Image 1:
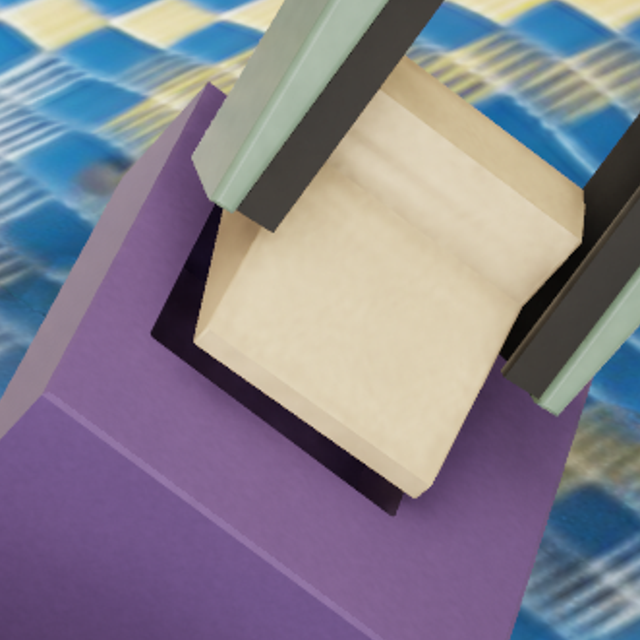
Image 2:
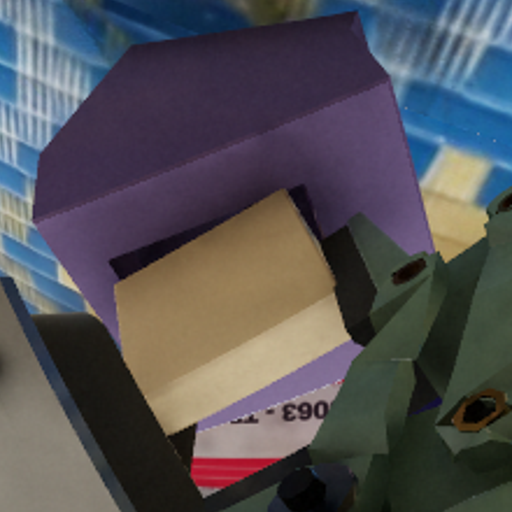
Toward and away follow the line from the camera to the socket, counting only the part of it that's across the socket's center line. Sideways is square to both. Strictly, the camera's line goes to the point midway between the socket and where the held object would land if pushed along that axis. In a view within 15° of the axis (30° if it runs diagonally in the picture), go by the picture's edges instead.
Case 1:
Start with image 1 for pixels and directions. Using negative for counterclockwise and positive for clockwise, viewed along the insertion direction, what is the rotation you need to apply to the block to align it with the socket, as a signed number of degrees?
+8°

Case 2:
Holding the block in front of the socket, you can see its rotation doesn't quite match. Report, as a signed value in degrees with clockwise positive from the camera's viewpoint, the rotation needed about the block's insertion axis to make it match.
+8 degrees

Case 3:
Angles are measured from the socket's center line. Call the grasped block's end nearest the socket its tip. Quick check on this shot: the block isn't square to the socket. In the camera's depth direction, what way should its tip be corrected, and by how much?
Away from the camera, 3°

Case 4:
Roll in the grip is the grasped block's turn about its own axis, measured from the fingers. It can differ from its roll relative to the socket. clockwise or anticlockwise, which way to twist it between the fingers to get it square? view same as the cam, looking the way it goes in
anticlockwise

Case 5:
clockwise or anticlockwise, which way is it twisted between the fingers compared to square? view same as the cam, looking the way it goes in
clockwise

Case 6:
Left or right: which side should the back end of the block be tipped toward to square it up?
Left
